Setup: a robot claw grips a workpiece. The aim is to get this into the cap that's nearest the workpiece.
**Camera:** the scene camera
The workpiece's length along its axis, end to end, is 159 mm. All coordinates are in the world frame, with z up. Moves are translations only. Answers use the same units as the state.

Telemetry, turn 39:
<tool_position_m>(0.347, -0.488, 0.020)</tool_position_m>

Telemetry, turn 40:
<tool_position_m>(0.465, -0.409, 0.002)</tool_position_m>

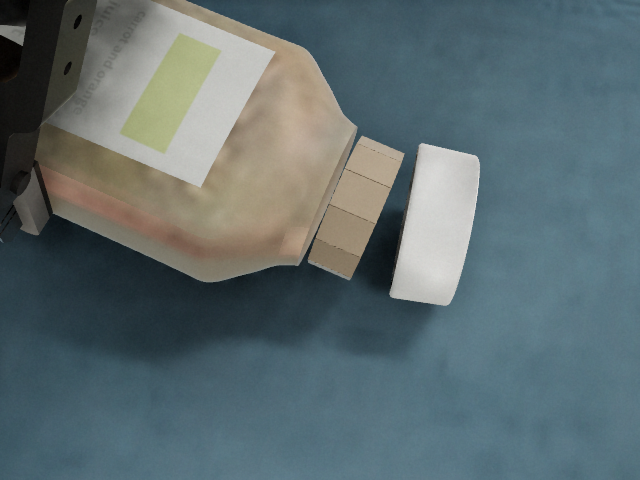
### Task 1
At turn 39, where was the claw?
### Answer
(0.347, -0.488, 0.020)
